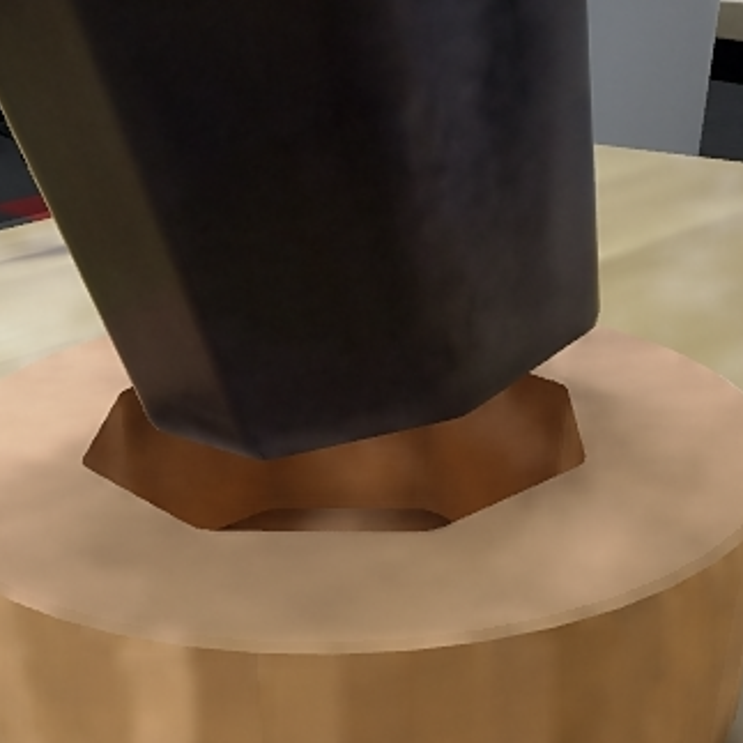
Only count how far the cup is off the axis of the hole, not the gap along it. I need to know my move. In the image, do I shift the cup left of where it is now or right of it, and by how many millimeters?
Left of it, 4 mm

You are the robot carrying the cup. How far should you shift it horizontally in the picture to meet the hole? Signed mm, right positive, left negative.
-4 mm

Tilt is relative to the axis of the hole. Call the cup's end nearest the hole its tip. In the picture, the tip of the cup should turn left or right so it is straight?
left

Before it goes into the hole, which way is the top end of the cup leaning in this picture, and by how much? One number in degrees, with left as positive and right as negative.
13°

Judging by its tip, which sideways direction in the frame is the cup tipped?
Right

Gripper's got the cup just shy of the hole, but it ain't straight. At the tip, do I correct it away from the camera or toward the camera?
Toward

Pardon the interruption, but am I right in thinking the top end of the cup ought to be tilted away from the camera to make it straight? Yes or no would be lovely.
Yes

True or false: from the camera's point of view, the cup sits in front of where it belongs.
False

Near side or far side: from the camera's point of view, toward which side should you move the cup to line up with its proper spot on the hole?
Near side
